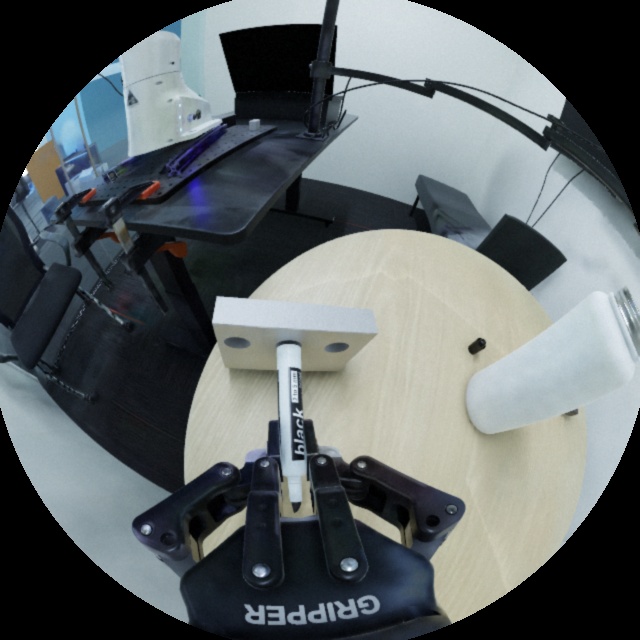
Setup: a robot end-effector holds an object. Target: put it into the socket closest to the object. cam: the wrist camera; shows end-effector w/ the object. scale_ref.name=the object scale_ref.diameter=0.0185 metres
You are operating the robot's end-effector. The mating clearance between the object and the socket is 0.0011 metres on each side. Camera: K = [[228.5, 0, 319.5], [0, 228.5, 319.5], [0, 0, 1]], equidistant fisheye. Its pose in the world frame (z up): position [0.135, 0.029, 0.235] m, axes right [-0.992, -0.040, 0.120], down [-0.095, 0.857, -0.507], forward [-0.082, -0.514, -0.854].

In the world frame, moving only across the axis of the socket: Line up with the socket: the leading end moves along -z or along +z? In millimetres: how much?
3.0 mm -z
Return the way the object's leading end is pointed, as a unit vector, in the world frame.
[0.11, -0.99, -0.01]
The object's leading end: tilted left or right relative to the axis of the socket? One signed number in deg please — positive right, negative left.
1
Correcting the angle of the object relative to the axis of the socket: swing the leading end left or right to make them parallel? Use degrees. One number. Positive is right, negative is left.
-1
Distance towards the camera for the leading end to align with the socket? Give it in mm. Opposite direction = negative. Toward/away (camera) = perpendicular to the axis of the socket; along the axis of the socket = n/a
-3.0
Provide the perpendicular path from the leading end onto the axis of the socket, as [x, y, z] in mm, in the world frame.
[0.2, 0.0, -3.0]
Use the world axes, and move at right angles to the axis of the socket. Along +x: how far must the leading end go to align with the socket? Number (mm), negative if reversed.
0.2
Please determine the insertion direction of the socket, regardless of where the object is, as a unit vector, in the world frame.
[0.12, -0.99, 0.00]
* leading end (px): (288, 348)
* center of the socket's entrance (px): (288, 345)
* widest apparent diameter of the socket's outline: 26 px
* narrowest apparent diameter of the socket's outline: 11 px
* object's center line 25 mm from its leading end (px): (289, 380)
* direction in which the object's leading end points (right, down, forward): [-0.07, -0.86, 0.51]
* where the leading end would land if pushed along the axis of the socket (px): (288, 344)
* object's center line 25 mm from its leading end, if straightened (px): (289, 380)
